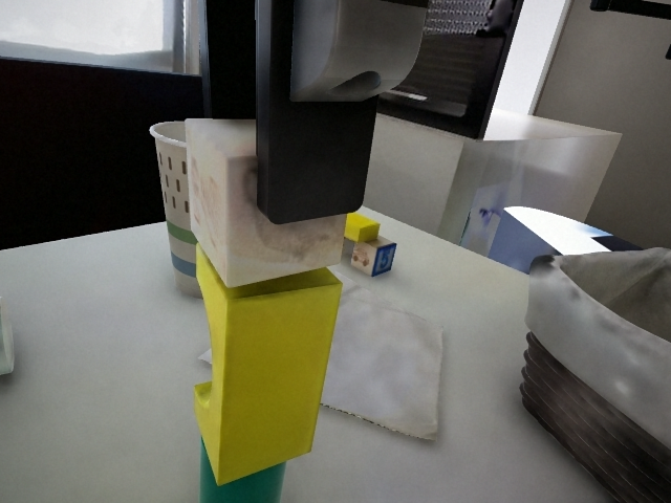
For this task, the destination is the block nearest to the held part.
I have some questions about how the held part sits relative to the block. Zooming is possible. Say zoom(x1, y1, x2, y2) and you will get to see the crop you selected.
zoom(90, 90, 410, 410)
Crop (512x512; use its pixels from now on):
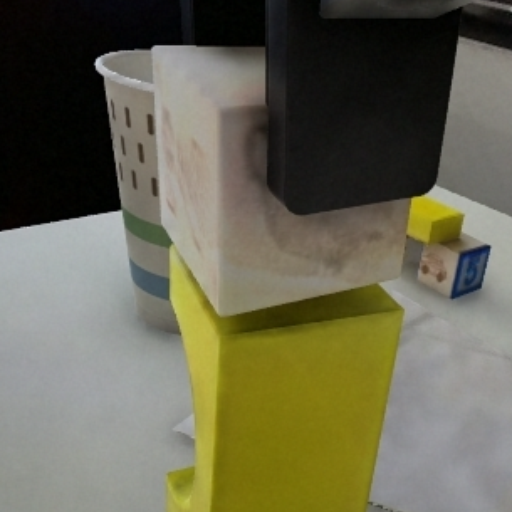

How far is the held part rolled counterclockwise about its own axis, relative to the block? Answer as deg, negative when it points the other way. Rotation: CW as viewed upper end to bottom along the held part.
2.8

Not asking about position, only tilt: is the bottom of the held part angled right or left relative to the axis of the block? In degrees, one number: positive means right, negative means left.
2.4

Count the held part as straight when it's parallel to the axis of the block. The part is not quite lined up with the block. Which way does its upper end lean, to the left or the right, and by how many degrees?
To the left, 2.4°

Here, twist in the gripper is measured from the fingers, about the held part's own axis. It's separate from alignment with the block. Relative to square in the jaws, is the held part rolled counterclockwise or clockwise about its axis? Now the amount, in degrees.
Counterclockwise, 0.3°

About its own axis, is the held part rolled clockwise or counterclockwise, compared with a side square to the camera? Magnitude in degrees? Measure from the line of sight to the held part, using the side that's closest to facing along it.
Counterclockwise, 24.4°

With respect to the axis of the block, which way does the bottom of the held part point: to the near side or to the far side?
Far side

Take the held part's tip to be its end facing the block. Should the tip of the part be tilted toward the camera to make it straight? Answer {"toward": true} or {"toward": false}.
{"toward": true}

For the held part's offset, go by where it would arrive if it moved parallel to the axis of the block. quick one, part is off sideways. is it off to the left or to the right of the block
to the left

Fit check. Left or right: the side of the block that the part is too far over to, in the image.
Left

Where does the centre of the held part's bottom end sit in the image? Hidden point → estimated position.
(277, 251)

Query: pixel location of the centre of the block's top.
(283, 275)

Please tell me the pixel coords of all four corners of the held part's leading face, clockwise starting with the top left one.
(160, 224), (319, 202), (401, 280), (219, 320)

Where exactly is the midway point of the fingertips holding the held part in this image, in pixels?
(293, 150)

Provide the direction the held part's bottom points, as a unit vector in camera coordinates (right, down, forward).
[-0.12, 0.86, 0.49]

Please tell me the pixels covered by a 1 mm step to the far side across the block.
2.8

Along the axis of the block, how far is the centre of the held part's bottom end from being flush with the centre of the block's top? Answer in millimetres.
5 mm

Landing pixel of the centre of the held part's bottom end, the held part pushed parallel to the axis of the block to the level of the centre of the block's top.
(275, 277)

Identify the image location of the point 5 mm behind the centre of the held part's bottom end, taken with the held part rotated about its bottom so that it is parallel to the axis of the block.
(280, 222)
